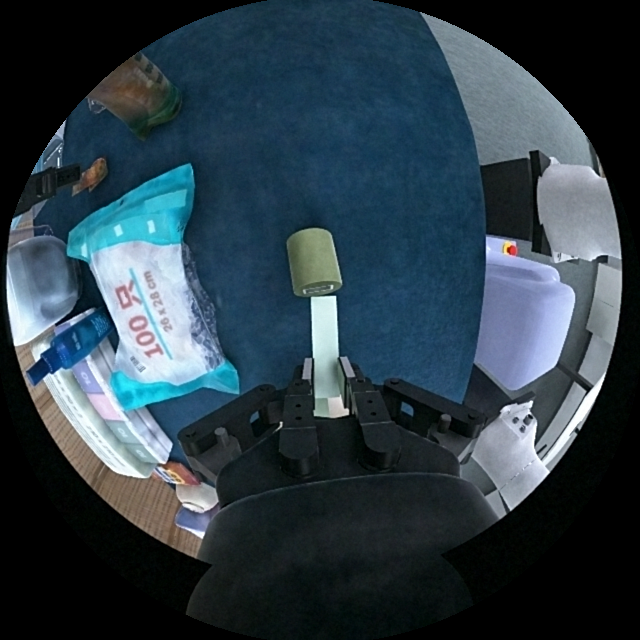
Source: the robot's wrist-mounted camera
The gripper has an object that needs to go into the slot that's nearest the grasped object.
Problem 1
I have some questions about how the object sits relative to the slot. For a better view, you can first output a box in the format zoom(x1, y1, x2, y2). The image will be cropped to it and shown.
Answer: zoom(280, 240, 420, 380)
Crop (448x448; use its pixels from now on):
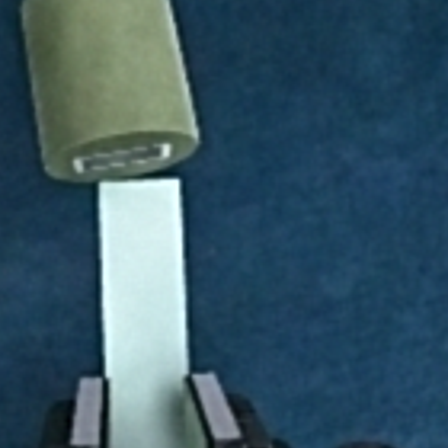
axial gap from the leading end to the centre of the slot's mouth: 8.6 mm
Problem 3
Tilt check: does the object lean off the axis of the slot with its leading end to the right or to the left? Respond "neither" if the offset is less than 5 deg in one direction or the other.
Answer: right
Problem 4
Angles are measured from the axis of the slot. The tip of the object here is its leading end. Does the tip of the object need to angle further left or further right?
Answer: Further left
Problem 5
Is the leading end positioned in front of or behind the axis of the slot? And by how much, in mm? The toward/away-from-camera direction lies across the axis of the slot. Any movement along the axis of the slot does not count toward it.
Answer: Hard to tell from this view: probably between 12.0 mm in front and 1.0 mm behind. A closer look or another angle would help.
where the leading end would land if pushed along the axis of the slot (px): (132, 151)
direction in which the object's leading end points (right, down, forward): [-0.04, -0.99, 0.14]
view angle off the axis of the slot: 74 deg
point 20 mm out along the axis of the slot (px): (136, 235)
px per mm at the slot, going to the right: 4.0
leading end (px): (138, 184)
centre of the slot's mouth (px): (122, 158)
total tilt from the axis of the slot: 8 deg
